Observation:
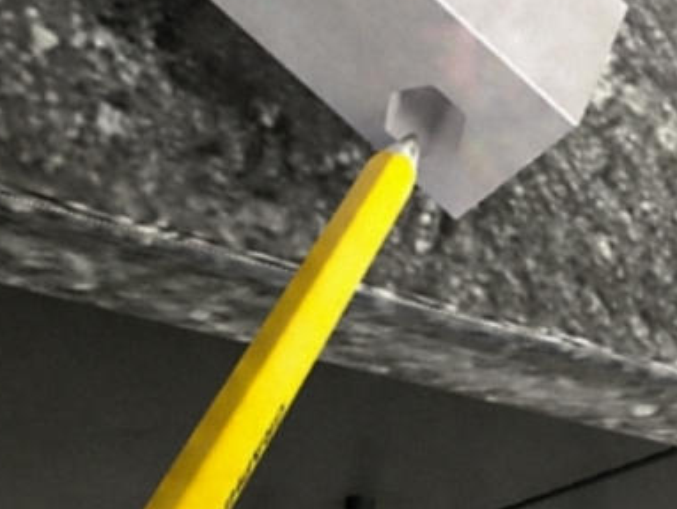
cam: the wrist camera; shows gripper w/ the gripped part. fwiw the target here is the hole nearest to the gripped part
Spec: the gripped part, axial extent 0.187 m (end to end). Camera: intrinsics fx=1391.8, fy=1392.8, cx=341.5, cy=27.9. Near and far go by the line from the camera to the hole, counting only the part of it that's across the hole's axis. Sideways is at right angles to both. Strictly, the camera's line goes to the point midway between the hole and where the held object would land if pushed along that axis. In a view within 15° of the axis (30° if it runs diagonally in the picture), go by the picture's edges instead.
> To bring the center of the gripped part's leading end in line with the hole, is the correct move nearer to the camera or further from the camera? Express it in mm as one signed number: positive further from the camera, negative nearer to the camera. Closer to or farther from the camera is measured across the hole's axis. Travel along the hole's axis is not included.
-2
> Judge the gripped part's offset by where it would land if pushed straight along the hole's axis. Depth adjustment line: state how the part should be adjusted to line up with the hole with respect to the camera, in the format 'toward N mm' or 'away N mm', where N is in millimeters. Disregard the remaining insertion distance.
toward 2 mm
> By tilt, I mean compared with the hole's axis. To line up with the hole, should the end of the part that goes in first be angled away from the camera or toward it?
toward
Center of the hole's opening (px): (425, 122)
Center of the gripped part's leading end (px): (413, 137)
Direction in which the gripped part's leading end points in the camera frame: [0.34, -0.42, 0.84]
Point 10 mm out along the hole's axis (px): (403, 159)
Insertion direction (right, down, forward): [0.36, -0.49, 0.80]
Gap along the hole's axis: 2 mm
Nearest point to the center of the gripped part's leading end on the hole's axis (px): (420, 129)
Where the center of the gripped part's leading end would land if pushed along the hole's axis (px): (418, 129)
